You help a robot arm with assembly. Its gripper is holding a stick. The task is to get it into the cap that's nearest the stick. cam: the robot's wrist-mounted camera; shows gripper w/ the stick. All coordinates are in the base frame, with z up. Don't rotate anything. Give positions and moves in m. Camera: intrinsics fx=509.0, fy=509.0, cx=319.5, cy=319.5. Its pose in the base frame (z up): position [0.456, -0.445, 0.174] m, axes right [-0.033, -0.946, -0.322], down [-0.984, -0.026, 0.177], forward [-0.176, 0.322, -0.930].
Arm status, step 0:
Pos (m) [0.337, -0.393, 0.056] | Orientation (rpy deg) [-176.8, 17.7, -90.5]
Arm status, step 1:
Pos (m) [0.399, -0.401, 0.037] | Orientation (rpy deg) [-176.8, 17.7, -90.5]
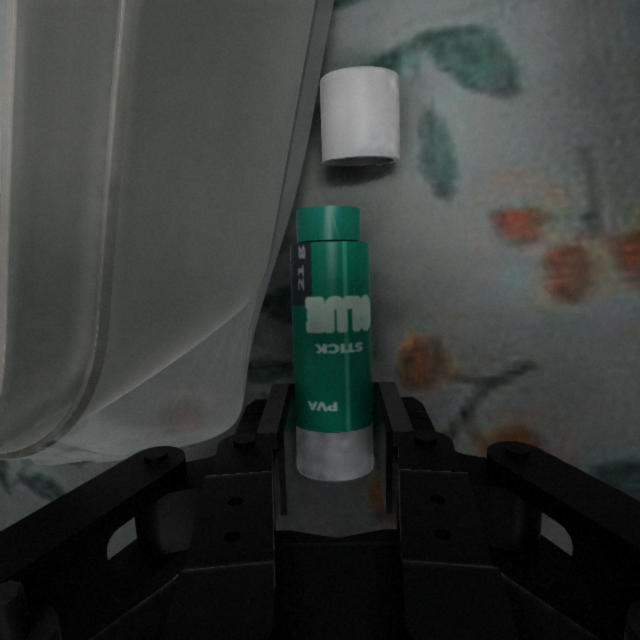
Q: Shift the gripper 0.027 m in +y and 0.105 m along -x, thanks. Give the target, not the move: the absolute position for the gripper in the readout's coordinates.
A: [0.294, -0.374, 0.037]
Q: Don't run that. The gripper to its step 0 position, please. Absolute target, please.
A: [0.337, -0.393, 0.056]
